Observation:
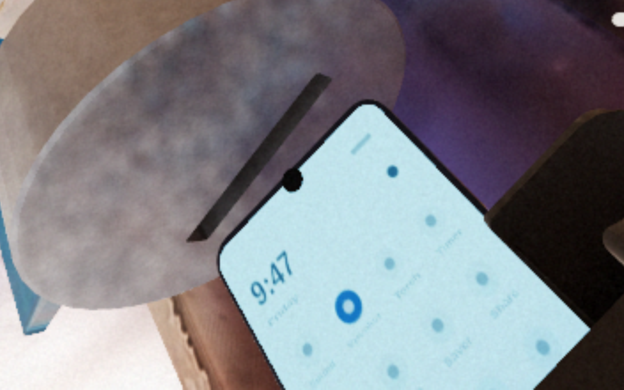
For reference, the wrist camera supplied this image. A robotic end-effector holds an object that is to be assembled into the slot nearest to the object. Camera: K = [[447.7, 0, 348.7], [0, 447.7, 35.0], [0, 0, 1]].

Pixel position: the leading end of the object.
(292, 172)
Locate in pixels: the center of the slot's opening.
(258, 160)
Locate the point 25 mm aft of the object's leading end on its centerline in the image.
(341, 238)
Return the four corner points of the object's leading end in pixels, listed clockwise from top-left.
(358, 95), (367, 102), (230, 245), (213, 247)
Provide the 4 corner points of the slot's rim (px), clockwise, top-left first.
(316, 72), (333, 78), (206, 240), (183, 243)
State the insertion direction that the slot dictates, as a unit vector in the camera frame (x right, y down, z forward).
[-0.61, -0.55, 0.57]
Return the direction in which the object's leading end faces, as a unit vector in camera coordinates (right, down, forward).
[-0.62, -0.59, 0.51]
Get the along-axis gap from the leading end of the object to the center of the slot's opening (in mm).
12 mm
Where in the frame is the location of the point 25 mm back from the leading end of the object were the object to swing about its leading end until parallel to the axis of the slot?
(340, 236)
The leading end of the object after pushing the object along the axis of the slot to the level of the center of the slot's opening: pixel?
(272, 145)
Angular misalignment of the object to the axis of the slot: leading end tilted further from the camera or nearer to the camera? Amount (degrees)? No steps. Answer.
Nearer, 4°
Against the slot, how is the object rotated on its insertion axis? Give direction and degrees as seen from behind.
Clockwise 8°
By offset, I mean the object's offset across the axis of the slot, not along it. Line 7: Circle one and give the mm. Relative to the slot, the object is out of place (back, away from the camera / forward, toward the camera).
Forward, toward the camera, 2 mm
